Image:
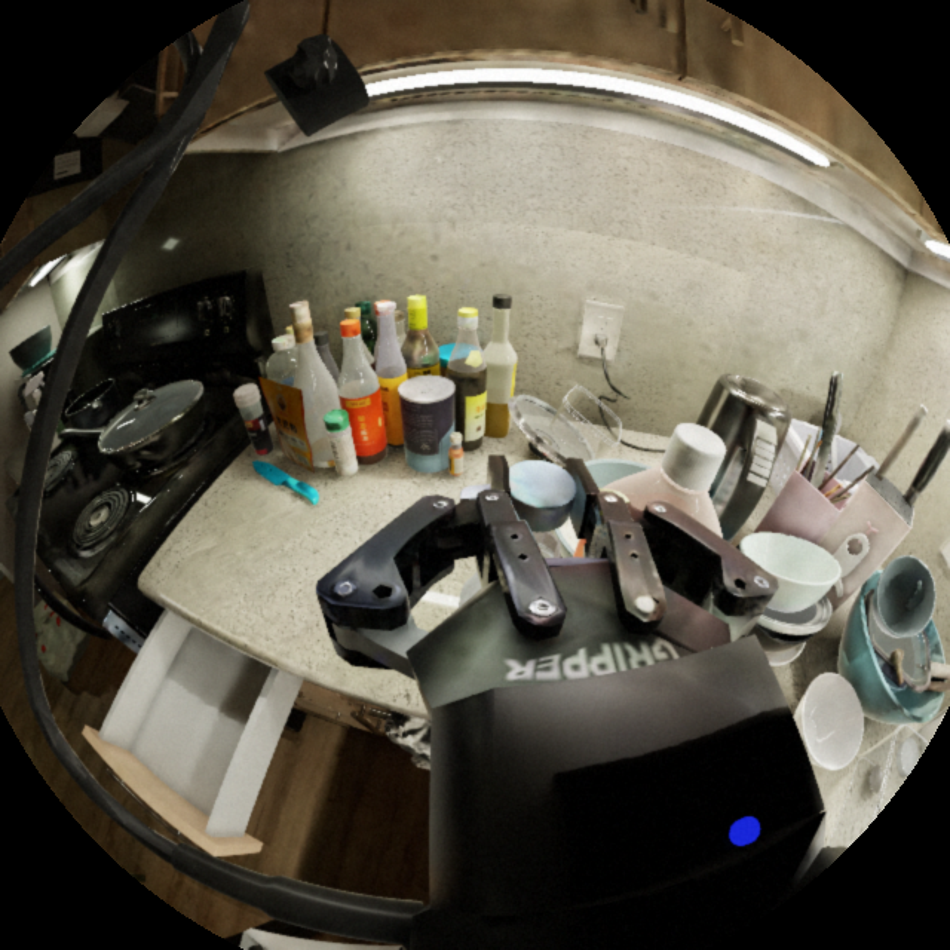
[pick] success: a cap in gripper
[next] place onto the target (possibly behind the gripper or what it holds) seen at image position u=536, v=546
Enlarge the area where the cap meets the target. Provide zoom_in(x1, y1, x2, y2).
zoom_in(460, 440, 610, 590)
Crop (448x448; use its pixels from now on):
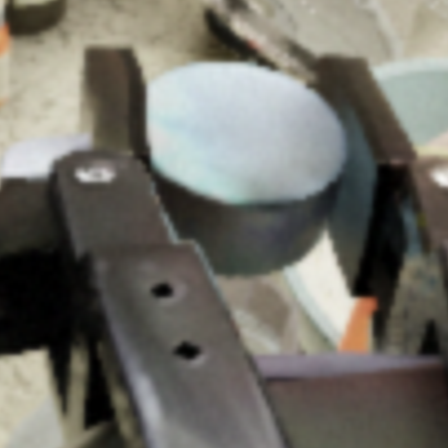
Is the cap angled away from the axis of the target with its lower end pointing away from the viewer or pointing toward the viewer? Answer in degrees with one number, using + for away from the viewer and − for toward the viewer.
-1
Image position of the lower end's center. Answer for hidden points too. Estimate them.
[224, 198]
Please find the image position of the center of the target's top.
[226, 319]
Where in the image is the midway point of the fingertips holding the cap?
[216, 108]
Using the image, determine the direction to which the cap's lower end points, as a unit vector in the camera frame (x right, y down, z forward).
[-0.04, 0.77, 0.64]
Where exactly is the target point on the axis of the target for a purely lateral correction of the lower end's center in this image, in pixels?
[254, 202]
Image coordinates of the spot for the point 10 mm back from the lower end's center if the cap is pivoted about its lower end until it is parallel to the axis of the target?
[234, 150]
